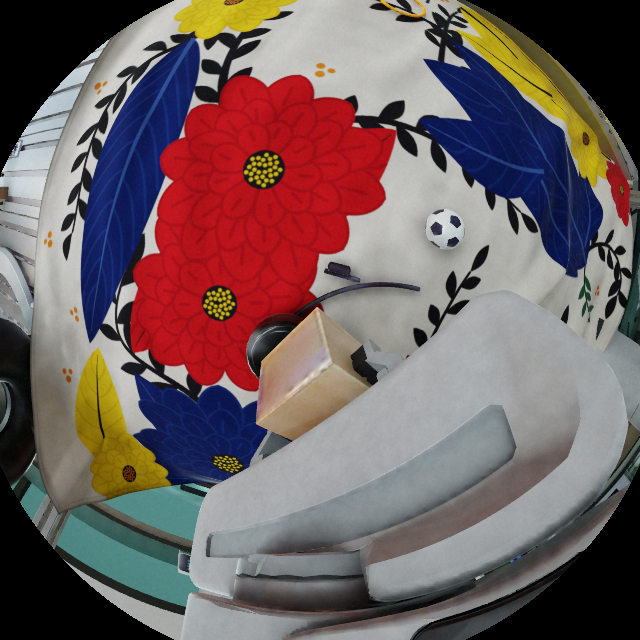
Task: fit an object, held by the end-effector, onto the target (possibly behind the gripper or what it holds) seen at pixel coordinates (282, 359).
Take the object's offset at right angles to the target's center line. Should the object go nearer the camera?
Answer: No
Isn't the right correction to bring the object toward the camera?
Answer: No
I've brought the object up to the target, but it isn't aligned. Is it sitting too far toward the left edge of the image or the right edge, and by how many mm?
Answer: The right edge, 26.4 mm
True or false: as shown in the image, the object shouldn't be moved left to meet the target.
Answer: False
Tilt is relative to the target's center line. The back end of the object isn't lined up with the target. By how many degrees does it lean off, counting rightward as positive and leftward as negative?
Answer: +2.0°
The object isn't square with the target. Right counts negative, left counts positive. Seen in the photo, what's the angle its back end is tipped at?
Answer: -2.0°
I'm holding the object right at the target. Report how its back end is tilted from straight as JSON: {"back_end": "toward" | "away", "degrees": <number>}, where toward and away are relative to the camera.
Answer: {"back_end": "away", "degrees": 8.1}
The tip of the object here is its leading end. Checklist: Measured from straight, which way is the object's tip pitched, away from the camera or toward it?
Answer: The tip is pitched 8.1° toward the camera.
